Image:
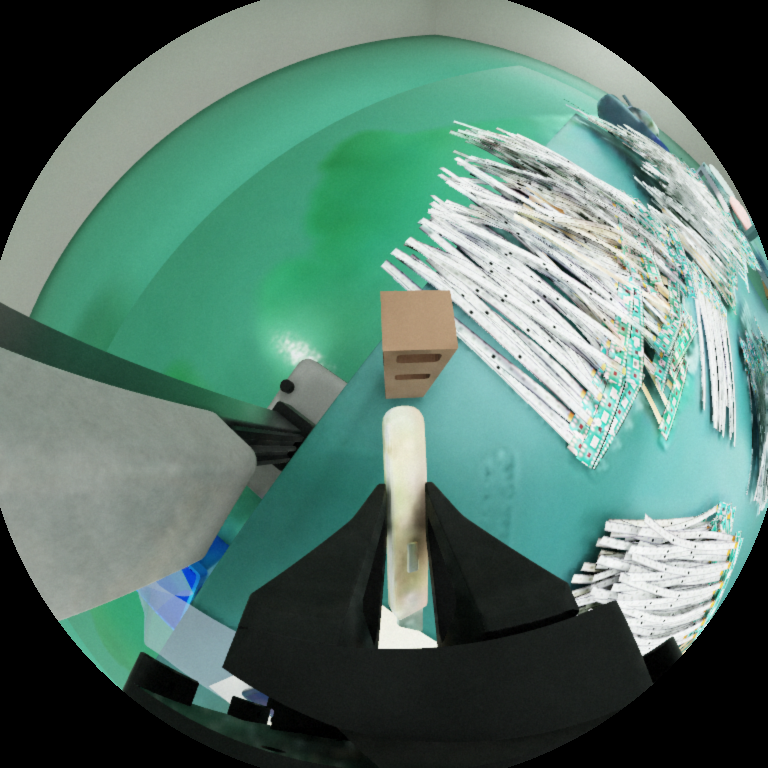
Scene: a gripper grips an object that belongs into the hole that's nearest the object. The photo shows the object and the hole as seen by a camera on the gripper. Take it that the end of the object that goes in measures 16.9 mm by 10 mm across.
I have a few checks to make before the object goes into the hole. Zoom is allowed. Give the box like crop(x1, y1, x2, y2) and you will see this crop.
crop(220, 250, 510, 540)
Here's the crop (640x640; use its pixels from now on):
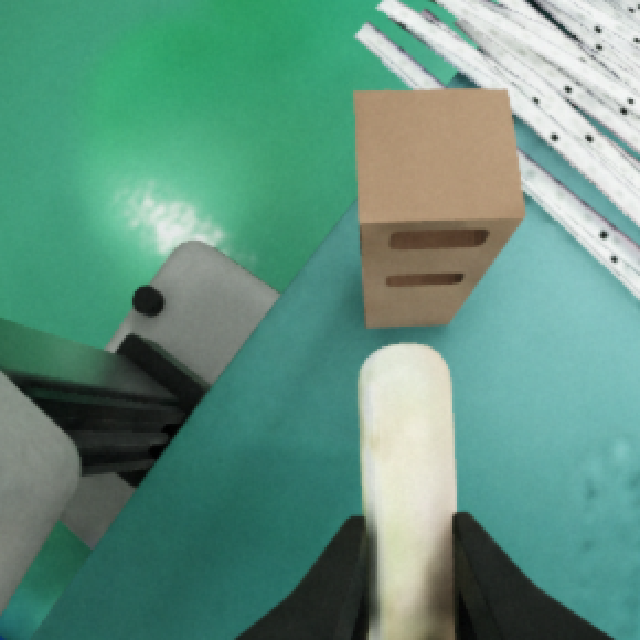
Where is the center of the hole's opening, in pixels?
x=438, y=239
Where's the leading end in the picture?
x=402, y=345
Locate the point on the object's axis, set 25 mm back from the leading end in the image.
x=408, y=476
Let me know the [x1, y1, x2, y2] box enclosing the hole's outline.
[388, 228, 492, 250]
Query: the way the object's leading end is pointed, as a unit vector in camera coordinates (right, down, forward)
[-0.03, -0.98, 0.21]
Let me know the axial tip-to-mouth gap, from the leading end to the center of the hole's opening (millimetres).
19 mm
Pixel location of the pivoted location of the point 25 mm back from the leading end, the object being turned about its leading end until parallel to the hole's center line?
x=408, y=476
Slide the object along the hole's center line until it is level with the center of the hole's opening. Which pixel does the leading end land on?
x=397, y=247
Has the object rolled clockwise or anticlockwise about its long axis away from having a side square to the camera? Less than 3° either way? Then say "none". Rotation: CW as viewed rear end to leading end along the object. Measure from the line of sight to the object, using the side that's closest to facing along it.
Clockwise
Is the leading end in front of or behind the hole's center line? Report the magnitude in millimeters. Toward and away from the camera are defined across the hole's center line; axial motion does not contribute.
Behind, 3 mm
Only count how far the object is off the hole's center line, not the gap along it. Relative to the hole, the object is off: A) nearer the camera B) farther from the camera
B
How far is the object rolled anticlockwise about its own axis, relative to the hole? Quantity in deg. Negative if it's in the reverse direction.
-20
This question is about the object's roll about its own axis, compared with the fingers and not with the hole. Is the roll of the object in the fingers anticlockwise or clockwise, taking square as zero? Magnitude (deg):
Clockwise, 23°
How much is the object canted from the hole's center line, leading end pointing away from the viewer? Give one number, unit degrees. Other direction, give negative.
0
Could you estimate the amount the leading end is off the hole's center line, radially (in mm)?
9 mm
